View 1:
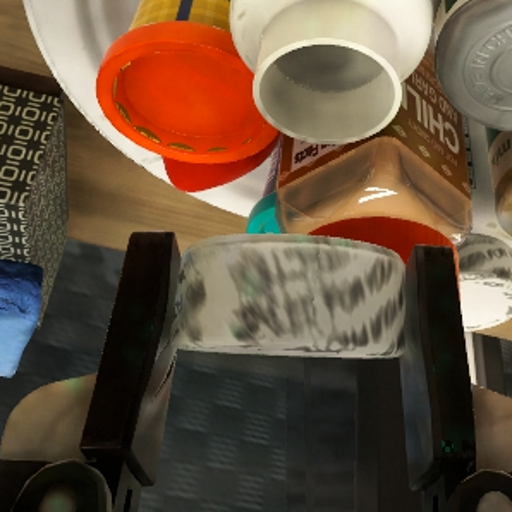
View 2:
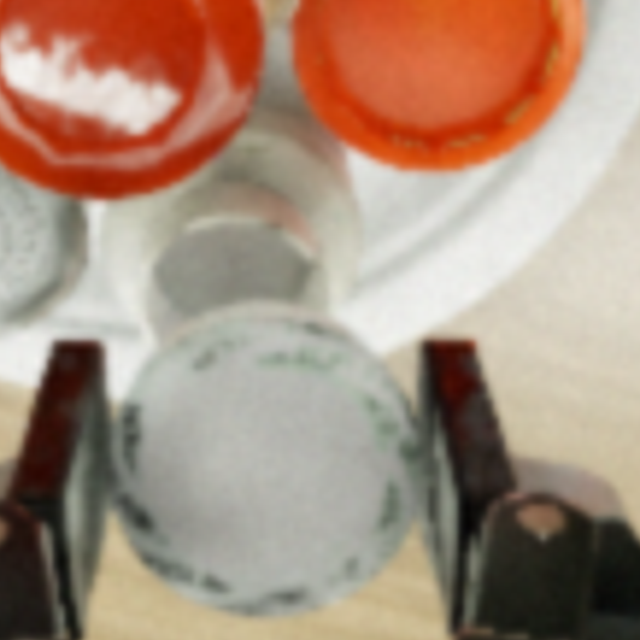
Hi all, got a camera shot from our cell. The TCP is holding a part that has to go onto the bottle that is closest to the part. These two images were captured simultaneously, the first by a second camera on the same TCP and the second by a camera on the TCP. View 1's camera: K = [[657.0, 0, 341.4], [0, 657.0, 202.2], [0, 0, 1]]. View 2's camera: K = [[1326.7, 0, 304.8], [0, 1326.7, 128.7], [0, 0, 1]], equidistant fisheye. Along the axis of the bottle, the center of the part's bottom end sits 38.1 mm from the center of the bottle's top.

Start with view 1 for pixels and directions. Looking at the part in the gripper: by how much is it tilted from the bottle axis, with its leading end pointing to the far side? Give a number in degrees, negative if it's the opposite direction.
-20

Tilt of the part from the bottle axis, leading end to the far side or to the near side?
Near side
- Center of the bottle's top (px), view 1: (327, 96)
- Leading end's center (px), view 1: (295, 253)
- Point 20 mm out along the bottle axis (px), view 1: (323, 172)
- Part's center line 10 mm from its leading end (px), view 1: (292, 310)
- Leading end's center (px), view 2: (262, 437)
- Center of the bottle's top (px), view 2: (231, 303)
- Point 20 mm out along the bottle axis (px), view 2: (231, 369)
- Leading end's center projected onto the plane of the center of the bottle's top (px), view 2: (258, 301)
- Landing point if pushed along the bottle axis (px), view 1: (307, 96)
